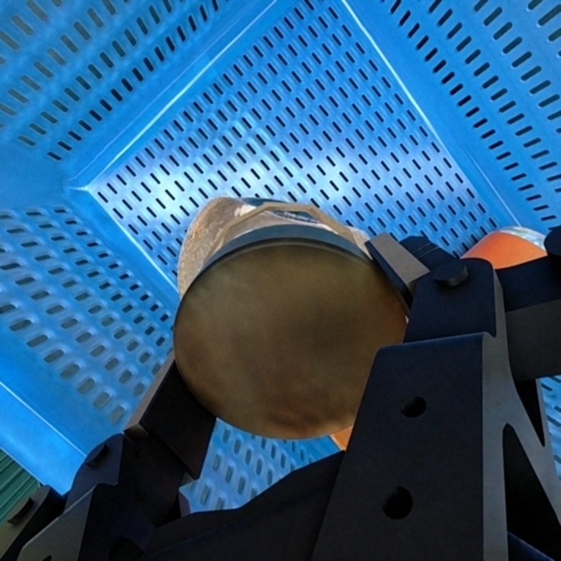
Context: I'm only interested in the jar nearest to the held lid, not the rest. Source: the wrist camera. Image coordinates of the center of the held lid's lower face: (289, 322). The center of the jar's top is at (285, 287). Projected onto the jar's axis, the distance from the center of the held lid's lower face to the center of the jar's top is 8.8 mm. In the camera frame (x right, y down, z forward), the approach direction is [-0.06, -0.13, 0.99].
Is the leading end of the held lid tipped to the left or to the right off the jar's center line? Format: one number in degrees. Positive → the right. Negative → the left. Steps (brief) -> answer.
Leading end at (289, 322)
10 mm back along its center line: (289, 339)
If it were straight, that would be at (292, 331)
The difference has a component of 3.0 px to the left
At about 3.36 px/mm, that's 3.0 / 3.36 = 0.9 mm
Its tail end leans asin(0.9 / 10) = 5° that way, so its leading end points to the right
Answer: 5

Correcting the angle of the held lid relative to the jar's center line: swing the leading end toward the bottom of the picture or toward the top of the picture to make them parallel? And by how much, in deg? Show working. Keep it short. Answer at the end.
Leading end at (289, 322)
10 mm back along its center line: (289, 339)
If it were straight, that would be at (292, 331)
The difference has a component of 8.3 px toward the bottom of the picture
At about 3.28 px/mm, that's 8.3 / 3.28 = 2.5 mm
Its tail end leans asin(2.5 / 10) = 14° that way, so its leading end points toward the top of the picture
Answer: Down, 14 deg

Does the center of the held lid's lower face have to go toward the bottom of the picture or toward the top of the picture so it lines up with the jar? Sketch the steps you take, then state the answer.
Leading end at (289, 322), jar at (285, 287)
Gap along the axis ≈ 8.8 mm
Pushed straight on, it lands at (287, 316)
Its miss has a component of 29.0 px toward the bottom of the picture
Scale that way ≈ 2.82 px/mm
Offset = 29.0 / 2.82 = 10.3 mm
Answer: Up

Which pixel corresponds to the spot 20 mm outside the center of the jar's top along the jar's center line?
(291, 297)

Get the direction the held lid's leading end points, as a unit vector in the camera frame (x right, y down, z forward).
[0.03, -0.38, 0.93]

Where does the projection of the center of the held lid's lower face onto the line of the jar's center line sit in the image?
(287, 291)
